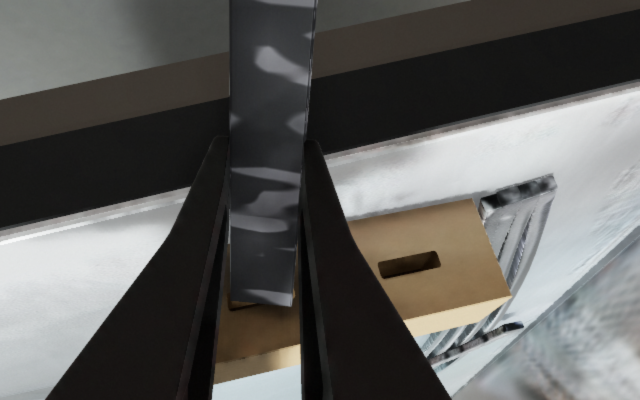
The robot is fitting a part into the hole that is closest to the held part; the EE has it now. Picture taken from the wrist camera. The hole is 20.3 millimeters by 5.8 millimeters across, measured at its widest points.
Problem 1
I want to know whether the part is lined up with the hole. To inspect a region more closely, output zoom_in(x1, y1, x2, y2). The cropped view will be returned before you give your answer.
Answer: zoom_in(140, 130, 400, 390)
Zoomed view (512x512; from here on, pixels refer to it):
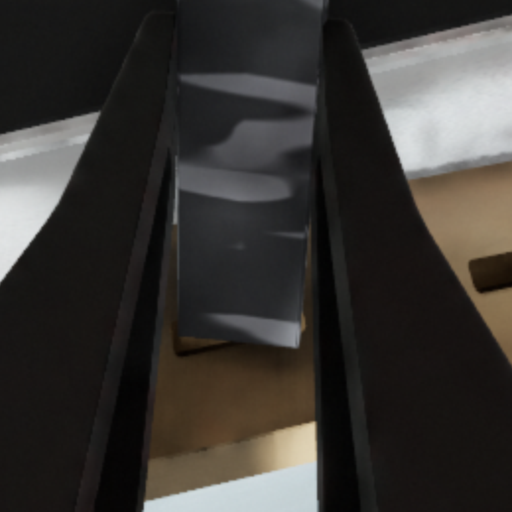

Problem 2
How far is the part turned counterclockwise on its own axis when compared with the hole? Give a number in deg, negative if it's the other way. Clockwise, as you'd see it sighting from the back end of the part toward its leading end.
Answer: -20

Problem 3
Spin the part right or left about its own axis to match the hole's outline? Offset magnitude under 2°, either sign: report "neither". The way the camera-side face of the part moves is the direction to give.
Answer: Right

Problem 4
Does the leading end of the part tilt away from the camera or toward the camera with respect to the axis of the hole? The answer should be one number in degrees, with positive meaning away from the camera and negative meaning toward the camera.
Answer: -23

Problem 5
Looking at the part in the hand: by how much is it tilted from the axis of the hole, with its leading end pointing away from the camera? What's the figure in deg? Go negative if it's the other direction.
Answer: -23

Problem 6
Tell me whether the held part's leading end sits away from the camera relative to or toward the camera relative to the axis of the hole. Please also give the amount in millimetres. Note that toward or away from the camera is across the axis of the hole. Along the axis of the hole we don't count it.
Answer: Toward, 2.5 mm

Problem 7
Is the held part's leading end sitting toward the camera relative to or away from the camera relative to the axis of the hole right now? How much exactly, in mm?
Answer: Toward, 2.5 mm

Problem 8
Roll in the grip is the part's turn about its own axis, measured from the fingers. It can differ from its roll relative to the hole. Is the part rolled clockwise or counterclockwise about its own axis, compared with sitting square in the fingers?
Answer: Clockwise

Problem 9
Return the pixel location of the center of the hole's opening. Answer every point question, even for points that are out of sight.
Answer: (238, 326)

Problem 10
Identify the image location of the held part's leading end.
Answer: (239, 335)

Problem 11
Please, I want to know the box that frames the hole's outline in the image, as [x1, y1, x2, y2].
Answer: [168, 295, 307, 358]

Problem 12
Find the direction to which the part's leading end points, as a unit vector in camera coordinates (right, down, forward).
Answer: [-0.09, 0.77, 0.63]

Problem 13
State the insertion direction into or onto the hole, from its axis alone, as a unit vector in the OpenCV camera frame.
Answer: [-0.11, 0.45, 0.89]

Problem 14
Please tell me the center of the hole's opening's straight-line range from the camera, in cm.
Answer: 17.6 cm

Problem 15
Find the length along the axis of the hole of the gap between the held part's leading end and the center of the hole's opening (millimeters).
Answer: 3.6 mm

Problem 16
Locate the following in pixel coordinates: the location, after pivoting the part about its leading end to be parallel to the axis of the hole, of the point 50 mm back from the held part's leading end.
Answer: (248, 200)

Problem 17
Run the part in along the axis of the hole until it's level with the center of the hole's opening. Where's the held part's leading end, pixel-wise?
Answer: (238, 342)
